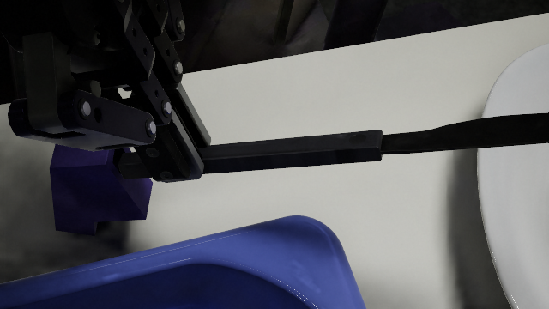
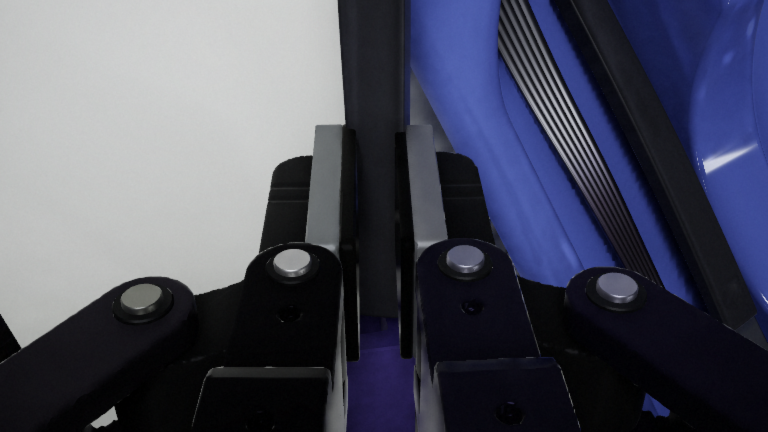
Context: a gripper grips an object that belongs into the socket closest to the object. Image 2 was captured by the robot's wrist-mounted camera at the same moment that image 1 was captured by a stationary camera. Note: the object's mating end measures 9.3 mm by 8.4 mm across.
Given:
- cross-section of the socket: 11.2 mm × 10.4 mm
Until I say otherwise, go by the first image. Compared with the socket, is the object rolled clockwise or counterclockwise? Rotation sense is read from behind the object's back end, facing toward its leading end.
Clockwise
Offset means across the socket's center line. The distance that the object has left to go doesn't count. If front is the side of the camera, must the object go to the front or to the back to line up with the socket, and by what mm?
To the back, 3 mm.
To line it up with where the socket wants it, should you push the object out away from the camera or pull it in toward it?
Push out
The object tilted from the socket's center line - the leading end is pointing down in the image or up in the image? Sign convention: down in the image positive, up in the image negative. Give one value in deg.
0.9
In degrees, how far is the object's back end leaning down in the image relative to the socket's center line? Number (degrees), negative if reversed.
-0.9
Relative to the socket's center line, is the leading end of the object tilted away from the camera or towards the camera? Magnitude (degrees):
Away, 0.2 degrees
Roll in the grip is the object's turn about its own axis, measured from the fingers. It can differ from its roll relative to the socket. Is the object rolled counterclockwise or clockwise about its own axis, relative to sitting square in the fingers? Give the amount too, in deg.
Clockwise, 10.3 degrees
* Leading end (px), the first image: (122, 165)
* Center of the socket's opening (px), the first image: (119, 157)
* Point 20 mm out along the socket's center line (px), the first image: (162, 154)
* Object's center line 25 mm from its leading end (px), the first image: (177, 161)
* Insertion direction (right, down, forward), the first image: [-0.96, 0.06, 0.27]
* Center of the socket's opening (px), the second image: (356, 318)
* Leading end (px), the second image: (381, 305)
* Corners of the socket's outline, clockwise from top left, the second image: (324, 306), (379, 299), (389, 330), (330, 337)
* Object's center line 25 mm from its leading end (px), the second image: (378, 191)
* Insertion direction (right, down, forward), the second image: [0.01, 0.87, 0.49]
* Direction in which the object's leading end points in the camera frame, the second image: [0.02, 0.87, 0.50]
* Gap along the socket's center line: 3 mm
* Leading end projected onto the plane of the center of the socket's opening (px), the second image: (382, 317)
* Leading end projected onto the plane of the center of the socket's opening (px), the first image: (116, 166)
